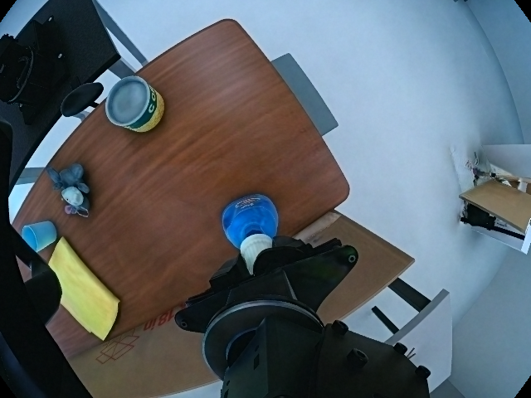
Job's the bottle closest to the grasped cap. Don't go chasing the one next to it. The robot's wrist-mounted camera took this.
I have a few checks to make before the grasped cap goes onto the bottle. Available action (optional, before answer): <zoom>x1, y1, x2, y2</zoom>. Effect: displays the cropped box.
<zoom>210, 190, 310, 290</zoom>
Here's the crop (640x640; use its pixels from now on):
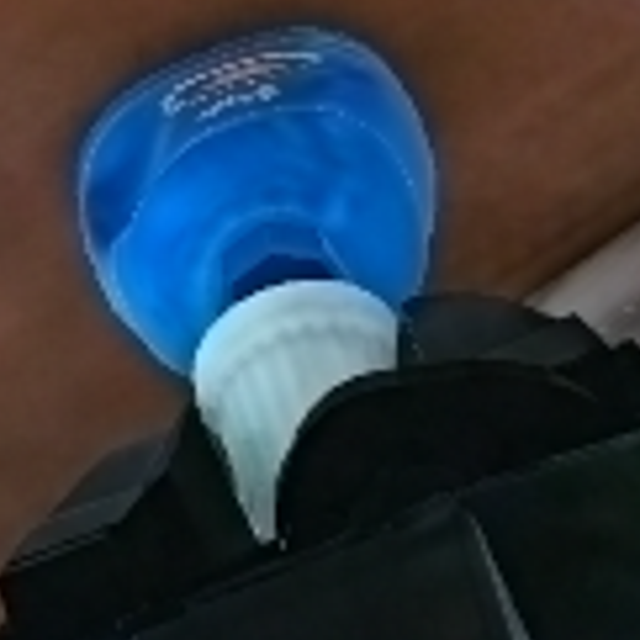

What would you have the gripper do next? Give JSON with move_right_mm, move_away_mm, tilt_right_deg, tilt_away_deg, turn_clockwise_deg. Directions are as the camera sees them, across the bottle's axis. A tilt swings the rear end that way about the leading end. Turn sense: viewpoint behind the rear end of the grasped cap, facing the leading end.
{"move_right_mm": 0.1, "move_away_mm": 2.9, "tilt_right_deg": -4, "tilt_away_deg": -25, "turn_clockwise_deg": 0}

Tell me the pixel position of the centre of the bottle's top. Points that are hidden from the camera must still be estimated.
(287, 312)

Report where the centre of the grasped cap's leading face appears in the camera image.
(296, 356)

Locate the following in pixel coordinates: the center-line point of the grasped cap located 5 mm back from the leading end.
(306, 384)

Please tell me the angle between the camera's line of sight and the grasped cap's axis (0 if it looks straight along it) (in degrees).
45

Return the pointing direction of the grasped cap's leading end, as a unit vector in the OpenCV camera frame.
[-0.25, -0.51, 0.82]

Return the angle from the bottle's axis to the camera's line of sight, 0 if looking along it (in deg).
19

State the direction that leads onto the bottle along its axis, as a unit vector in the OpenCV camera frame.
[-0.12, -0.14, 0.98]

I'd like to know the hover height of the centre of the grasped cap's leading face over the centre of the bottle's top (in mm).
26.0

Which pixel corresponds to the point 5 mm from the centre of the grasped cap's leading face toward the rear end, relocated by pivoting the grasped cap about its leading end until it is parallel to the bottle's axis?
(300, 370)

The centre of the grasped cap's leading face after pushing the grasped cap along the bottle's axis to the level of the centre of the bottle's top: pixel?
(282, 292)

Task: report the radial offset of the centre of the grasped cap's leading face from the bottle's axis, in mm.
2.9
